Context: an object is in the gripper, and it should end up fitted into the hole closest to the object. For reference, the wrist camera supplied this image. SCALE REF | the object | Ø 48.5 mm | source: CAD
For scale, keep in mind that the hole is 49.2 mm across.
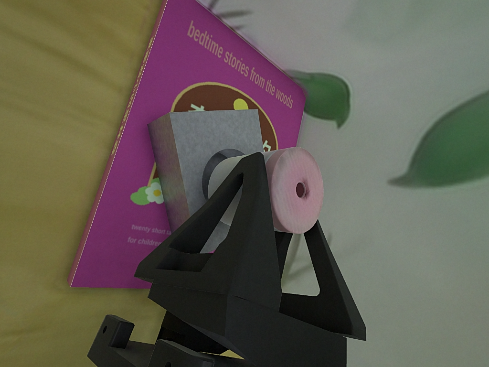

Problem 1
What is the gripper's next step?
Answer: Swing the object's back end 4 degrees toward the bottom of the picture and 2 degrees toward the viewer, pivoting on its leading end. Shift the object 6 mm toward the top of the picture. Then push it straight in.
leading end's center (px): (235, 191)
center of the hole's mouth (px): (231, 182)
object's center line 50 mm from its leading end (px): (293, 190)
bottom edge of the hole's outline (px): (230, 216)
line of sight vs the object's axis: 40 degrees
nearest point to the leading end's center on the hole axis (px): (236, 182)
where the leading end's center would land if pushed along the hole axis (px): (231, 191)
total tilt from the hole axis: 4 degrees
